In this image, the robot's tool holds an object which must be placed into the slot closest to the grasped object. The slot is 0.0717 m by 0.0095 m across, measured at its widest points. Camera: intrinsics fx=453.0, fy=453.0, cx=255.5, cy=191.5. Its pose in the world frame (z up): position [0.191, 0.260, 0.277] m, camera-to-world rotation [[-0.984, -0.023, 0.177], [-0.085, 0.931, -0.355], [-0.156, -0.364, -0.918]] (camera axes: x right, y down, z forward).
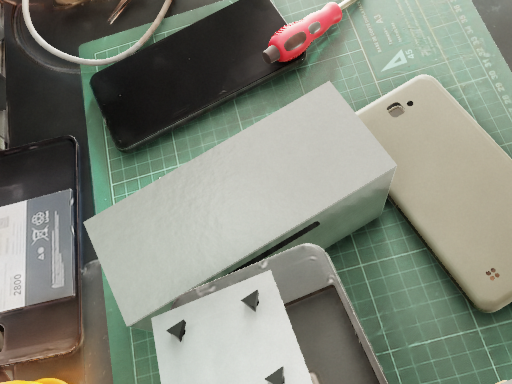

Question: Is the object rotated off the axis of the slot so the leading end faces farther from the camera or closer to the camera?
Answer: Farther
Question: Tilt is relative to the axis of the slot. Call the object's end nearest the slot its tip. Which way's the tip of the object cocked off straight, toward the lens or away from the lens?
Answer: Away
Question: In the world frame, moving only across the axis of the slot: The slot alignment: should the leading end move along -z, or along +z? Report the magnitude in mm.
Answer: -z, 37.9 mm
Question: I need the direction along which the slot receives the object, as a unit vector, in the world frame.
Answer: [0.57, -0.82, 0.00]
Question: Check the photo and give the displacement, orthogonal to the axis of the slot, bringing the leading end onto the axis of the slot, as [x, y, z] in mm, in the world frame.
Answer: [-5.8, -4.0, -37.9]
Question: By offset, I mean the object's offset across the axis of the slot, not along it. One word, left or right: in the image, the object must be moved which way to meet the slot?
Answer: right
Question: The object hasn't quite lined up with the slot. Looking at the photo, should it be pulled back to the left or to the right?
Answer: It should be pulled back to the right.
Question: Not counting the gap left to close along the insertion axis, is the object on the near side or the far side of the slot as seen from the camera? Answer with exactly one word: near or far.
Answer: near
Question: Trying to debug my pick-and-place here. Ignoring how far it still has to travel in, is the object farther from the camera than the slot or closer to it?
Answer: Closer
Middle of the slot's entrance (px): (258, 258)
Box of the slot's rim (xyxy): [195, 221, 320, 296]
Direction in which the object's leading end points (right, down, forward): [-0.34, -0.81, 0.49]
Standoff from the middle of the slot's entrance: 10.6 mm
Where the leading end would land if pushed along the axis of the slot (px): (229, 246)
